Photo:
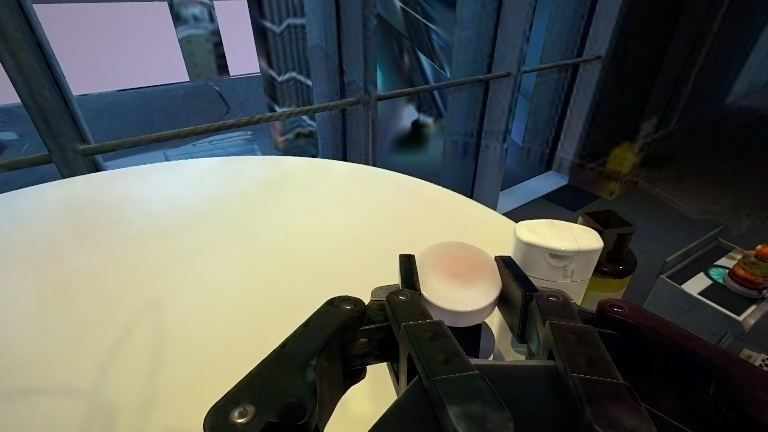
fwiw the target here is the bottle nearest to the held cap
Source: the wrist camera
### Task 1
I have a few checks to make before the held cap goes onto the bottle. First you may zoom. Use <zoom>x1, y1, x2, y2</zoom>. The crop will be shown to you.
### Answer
<zoom>360, 230, 520, 390</zoom>
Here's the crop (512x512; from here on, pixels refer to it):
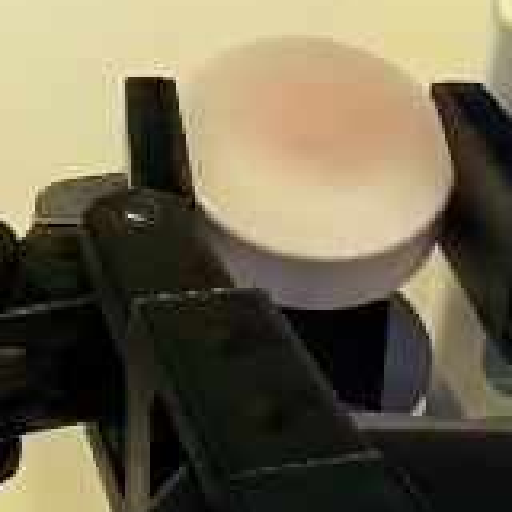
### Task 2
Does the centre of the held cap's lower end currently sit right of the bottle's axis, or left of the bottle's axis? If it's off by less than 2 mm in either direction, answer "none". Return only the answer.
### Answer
Left
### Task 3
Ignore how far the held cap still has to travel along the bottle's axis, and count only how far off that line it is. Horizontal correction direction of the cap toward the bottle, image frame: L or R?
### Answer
R
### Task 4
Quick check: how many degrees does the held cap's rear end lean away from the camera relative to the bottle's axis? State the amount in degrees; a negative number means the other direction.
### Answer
-10
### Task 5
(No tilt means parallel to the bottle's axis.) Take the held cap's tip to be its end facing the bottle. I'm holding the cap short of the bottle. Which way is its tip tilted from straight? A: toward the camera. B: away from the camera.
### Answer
B
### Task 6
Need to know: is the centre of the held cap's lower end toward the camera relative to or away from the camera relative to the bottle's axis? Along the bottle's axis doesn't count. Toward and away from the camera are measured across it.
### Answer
Away
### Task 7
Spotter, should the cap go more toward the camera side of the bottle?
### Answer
Yes
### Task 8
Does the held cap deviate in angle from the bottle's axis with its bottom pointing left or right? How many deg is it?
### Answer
Left, 2°
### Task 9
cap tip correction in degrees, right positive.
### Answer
2
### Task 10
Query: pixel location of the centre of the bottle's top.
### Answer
(315, 337)
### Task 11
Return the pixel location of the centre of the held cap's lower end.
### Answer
(300, 188)
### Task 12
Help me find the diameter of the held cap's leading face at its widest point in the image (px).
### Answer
283 px
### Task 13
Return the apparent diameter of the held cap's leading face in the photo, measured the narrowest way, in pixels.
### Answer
221 px
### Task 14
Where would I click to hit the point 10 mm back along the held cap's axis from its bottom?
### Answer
(308, 145)
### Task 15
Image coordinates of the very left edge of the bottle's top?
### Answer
(201, 314)
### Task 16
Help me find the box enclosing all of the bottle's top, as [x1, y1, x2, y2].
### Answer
[200, 251, 431, 438]
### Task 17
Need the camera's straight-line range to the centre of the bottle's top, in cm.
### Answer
18.6 cm
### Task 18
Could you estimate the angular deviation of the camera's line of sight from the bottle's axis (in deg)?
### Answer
41°
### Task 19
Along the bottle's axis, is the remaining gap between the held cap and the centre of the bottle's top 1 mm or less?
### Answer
No
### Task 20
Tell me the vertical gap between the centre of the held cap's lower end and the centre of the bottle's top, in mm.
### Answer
24.4 mm
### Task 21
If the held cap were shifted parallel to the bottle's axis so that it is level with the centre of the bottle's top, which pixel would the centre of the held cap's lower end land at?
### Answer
(286, 303)
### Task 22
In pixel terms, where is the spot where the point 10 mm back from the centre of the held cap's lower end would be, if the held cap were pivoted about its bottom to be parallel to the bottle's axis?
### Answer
(307, 136)
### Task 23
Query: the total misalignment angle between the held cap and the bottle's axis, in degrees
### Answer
10°
